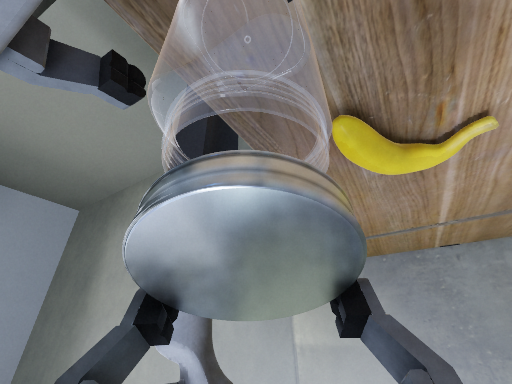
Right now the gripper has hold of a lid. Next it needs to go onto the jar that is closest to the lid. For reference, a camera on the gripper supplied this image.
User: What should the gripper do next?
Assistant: Tilt the lid's back end 20 degrees further from the camera, pivoting on its leading end. Then push it straight on.
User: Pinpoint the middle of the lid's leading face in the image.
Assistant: (247, 241)
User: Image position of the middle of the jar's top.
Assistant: (246, 174)
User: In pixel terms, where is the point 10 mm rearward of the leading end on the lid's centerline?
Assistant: (246, 263)
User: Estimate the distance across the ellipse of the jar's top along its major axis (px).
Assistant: 169
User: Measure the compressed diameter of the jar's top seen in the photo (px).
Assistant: 102
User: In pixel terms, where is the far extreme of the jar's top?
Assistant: (246, 210)
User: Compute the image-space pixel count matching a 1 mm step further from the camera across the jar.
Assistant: 1.2
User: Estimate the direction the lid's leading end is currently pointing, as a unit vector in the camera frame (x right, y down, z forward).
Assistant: [-0.02, -0.64, 0.77]
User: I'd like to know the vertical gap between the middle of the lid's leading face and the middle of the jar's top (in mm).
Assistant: 32.3
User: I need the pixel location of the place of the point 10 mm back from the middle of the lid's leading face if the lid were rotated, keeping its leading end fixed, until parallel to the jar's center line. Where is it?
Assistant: (247, 266)
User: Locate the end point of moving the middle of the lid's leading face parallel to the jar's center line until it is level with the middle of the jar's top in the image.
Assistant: (247, 175)
